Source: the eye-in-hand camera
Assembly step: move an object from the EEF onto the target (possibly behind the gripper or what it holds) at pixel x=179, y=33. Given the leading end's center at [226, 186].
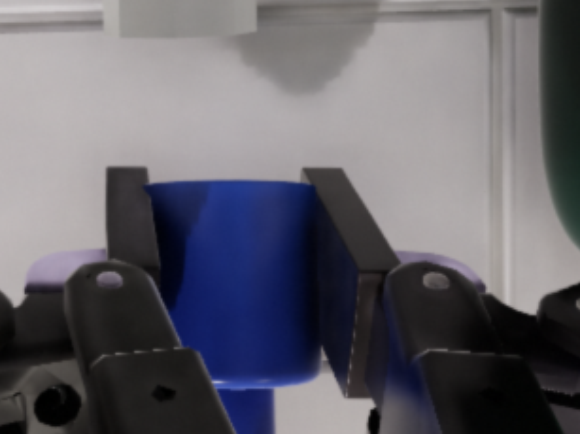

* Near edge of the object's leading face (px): [228, 179]
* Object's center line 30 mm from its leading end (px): [230, 370]
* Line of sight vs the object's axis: 86 deg
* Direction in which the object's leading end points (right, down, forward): [0.00, -0.98, 0.19]
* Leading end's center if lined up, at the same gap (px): [183, 190]
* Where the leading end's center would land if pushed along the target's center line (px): [222, 31]
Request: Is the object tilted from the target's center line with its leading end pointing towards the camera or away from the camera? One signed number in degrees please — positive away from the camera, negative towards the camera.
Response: 16
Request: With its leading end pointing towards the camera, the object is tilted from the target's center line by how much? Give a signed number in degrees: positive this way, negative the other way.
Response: -16
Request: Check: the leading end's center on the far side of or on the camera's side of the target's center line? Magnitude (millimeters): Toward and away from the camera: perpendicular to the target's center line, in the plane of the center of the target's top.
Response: Unclear from this view: somewhere between 6.0 mm to the camera's side and 14.0 mm to the far side. I'd look again from closer, or from another side.
